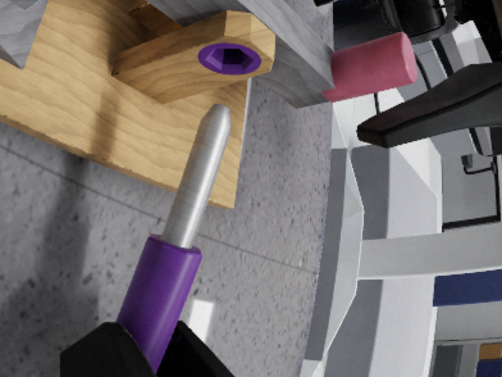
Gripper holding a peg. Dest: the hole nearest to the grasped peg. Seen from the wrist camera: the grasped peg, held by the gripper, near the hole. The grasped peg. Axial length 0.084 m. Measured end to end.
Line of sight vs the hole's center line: 61°
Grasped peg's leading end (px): (221, 105)
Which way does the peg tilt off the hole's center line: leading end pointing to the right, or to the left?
Right
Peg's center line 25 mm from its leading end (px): (190, 201)
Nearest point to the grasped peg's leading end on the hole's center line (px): (224, 105)
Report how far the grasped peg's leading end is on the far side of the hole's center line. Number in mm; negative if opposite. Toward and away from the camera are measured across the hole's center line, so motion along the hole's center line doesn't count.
+0.2
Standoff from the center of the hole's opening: 13.4 mm
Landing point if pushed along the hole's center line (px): (227, 59)
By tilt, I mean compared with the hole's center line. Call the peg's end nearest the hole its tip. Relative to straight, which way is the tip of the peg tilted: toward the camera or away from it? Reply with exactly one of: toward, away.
toward
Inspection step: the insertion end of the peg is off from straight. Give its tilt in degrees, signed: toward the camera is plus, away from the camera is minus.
13°
